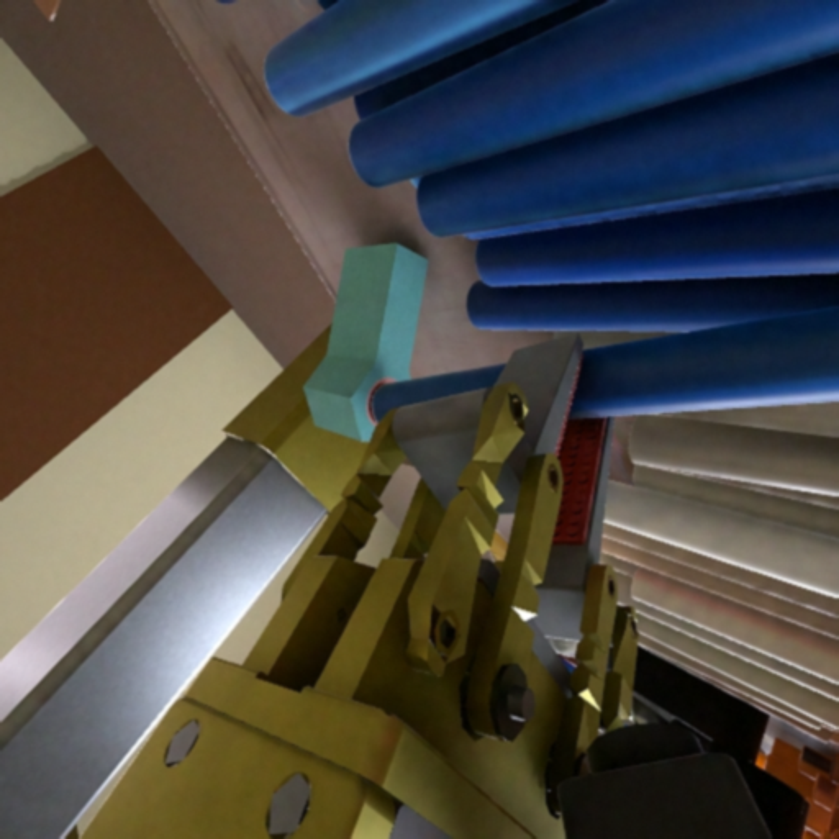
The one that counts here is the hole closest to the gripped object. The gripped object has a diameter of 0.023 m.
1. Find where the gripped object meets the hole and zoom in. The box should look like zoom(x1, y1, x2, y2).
zoom(290, 300, 460, 470)
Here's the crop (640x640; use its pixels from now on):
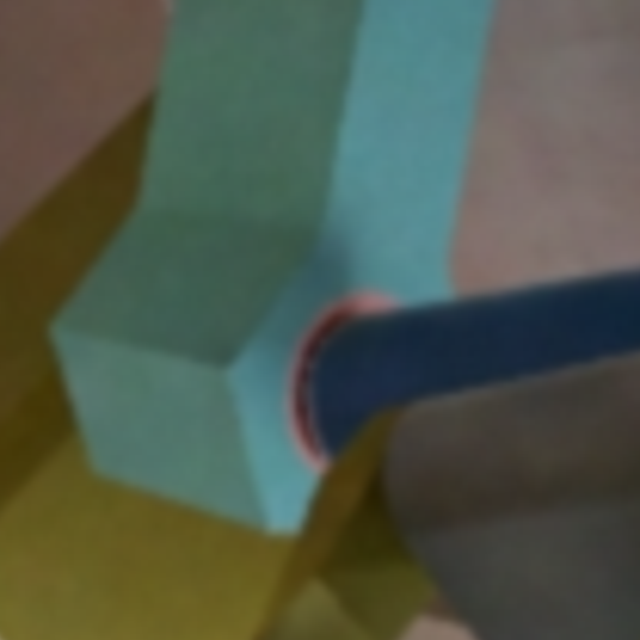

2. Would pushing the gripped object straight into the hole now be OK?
No. Swing the gripped object's tail end 13.4° down in the image and 3.2° away from the camera, pivoting on its leading end. Move the gripped object 1.7 mm up in the image and 7.3 mm away from the camera. Then push it straight in.

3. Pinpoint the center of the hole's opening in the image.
[361, 388]

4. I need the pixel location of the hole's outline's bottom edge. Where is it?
[341, 472]

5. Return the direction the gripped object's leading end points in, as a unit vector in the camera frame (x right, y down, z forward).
[-0.72, 0.06, 0.69]

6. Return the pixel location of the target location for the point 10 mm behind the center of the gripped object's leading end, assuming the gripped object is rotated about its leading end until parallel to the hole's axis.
[423, 415]

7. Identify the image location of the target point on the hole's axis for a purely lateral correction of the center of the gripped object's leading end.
[410, 399]

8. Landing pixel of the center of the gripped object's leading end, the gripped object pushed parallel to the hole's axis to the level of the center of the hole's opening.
[320, 391]
